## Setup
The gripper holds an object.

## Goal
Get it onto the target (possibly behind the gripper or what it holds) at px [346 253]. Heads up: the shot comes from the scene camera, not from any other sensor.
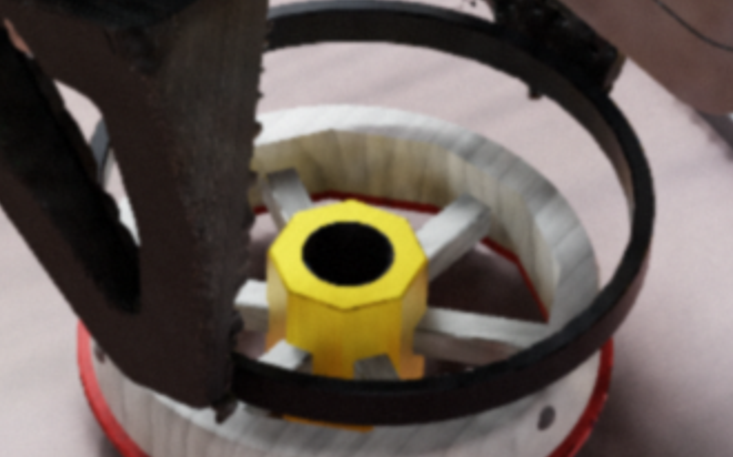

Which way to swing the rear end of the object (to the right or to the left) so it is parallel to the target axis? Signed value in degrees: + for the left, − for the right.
1
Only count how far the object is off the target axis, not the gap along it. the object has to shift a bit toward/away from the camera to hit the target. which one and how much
away, 1.1 mm
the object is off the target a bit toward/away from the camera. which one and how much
toward, 1.1 mm
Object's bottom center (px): [366, 221]
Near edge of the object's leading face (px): [360, 427]
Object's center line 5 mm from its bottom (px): [368, 192]
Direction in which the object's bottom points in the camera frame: [-0.04, 0.72, 0.70]
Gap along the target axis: 6.9 mm
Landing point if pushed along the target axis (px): [365, 259]
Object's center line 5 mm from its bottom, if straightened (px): [368, 192]
